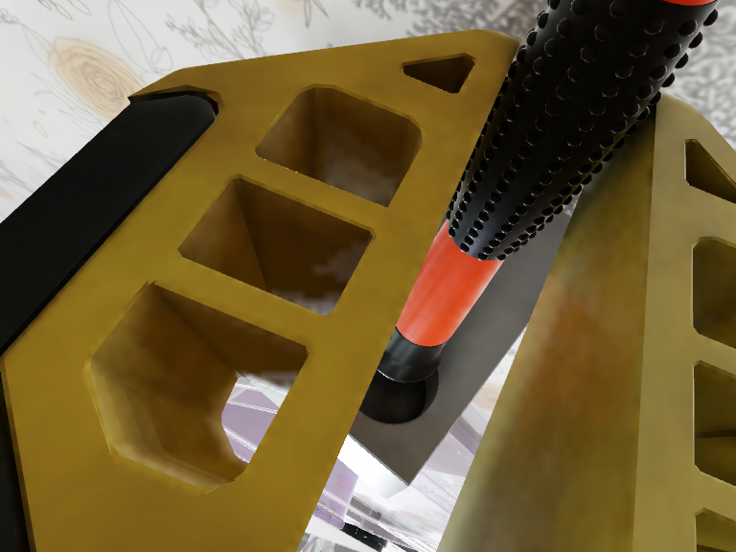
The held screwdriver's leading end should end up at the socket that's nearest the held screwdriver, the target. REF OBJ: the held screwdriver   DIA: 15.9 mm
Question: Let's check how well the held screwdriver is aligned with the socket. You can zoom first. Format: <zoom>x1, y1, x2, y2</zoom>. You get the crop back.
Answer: <zoom>200, 232, 520, 552</zoom>
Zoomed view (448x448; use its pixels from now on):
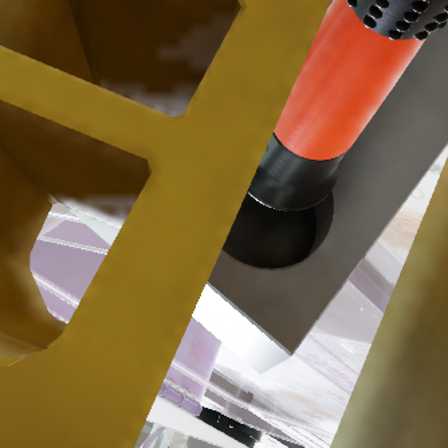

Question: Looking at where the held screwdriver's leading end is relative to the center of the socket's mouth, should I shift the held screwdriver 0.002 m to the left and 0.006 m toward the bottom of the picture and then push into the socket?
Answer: Not yet. Swing the held screwdriver's back end 2° to the left and 2° toward the bottom of the picture, pivoting on its leading end. Then make that move, and slide it straight in.
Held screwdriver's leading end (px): (284, 161)
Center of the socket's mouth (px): (267, 200)
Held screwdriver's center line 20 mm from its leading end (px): (320, 107)
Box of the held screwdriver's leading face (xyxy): [231, 111, 336, 213]
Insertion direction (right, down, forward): [-0.14, 0.41, 0.90]
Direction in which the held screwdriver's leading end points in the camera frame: [-0.18, 0.44, 0.88]
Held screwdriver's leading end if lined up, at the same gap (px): (269, 198)
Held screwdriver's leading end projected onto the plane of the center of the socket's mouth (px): (282, 164)
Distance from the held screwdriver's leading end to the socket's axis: 0.006 m
